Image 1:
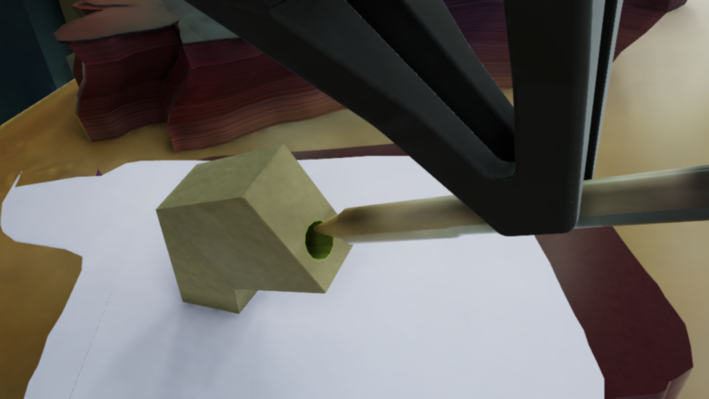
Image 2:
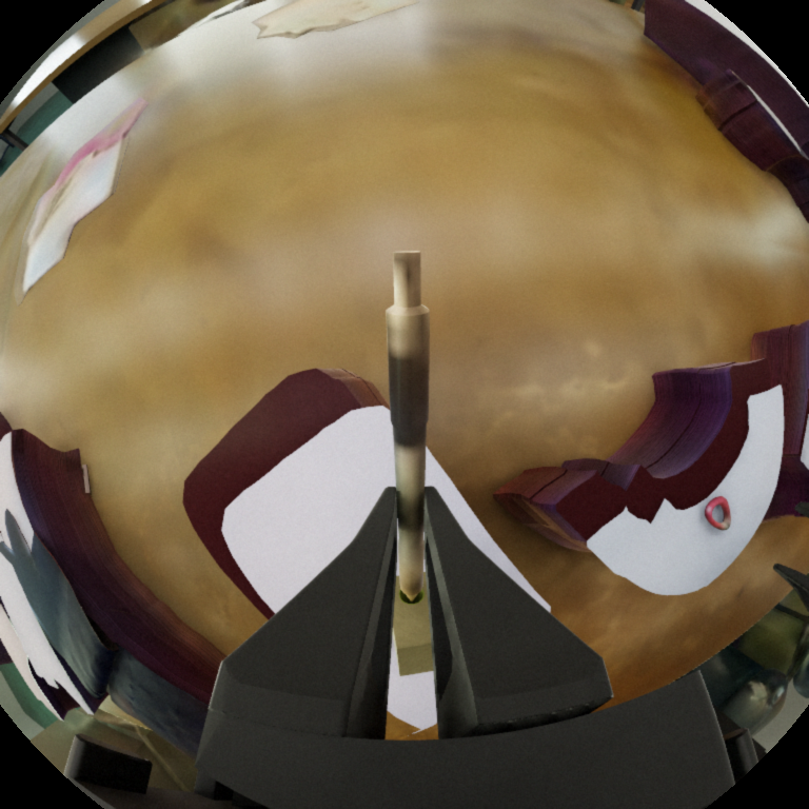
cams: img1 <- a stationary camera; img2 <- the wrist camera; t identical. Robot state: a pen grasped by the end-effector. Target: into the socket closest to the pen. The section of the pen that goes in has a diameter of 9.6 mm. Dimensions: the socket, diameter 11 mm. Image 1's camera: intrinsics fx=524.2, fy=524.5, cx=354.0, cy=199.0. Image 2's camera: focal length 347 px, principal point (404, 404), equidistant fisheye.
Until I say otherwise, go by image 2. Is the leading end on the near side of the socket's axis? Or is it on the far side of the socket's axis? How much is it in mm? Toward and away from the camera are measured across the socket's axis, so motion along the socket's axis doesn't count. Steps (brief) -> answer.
Image 2: leading end at (411, 600), socket at (411, 593)
Image 1: leading end at (315, 229), socket at (319, 240)
Let g be the gap along the axis, d the offset away from image 2's camera, and s the offset to the right in image 2
s ≈ -0.1 mm
In image 2 it looks -3.0 mm out along the axis: 0.5 g + 0.86 d = -3.0
In image 1 it looks -3.2 mm across the axis (down is positive): 0.8 d + 0.59 s = -3.2
Solving: g = 0.8 mm, d = -3.9 mm
Final answer: near side, 3.9 mm
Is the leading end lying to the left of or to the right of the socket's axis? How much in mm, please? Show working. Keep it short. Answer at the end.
Leading end at (411, 600), socket at (411, 593)
Gap along the axis ≈ 0.7 mm
Pushed straight in, it lands at (411, 600)
Its miss has a component of 0.2 px left
Scale that way ≈ 2.21 px/mm
Offset = 0.2 / 2.21 = 0.1 mm
Final answer: left, 0.1 mm
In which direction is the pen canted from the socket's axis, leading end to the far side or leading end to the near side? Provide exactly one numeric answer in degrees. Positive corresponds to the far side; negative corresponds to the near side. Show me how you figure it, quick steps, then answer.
If it were straight, the pen would be seen about 29° from end-on
It's seen about 28° from end-on
Its rear end leans 29 - 28 = 1° to the near side, so its leading end points to the far side
Final answer: +1
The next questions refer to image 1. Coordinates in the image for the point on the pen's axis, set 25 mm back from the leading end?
(385, 222)
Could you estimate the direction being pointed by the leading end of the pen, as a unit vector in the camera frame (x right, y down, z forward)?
[-0.74, 0.10, 0.67]
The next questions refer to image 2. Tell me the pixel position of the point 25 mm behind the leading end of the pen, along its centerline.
(411, 571)
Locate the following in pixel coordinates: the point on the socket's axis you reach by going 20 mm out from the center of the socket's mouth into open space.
(411, 570)
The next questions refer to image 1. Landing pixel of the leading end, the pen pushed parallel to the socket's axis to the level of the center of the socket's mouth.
(313, 229)
